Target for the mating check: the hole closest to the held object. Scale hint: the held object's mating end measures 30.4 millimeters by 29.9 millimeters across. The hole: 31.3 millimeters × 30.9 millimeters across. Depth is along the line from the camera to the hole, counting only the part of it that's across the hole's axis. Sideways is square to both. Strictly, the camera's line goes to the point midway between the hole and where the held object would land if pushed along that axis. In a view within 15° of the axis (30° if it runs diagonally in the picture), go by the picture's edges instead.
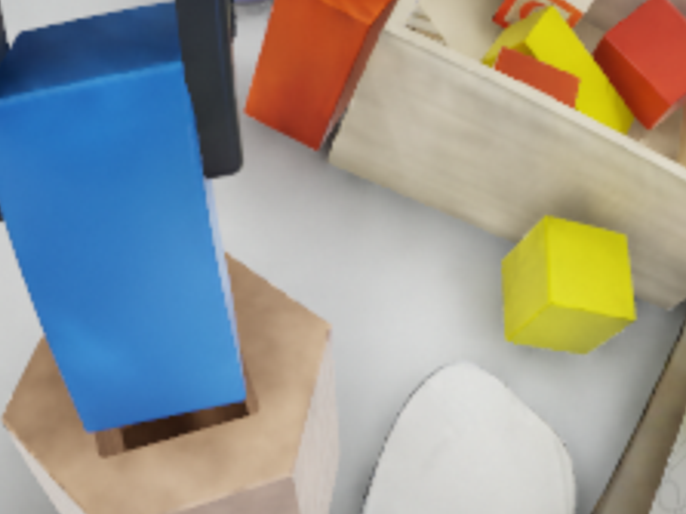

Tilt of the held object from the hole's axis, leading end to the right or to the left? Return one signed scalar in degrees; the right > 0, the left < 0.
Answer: 0
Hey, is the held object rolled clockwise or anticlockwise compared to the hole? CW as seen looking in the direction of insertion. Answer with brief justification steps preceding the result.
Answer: Across its leading end, its midline runs from [89, 375] to [239, 344]
Matched to the hole, that would run from [89, 382] to [238, 338]
So it's rolled about 7° clockwise
=> clockwise
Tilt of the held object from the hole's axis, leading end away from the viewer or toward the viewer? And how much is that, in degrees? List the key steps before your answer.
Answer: If it were straight, the held object would be seen about 41° from end-on
It's seen about 50° from end-on
Its tail end leans 50 - 41 = 9° away from the viewer, so its leading end points toward the viewer
=> 9° toward
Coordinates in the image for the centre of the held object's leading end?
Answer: [163, 360]
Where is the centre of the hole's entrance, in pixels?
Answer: [163, 369]
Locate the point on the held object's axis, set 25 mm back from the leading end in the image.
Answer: [130, 246]
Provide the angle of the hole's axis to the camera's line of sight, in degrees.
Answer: 41
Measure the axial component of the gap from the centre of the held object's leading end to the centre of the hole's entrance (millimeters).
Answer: 2.6
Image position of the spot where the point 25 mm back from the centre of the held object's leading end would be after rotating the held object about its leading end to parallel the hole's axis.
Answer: [135, 259]
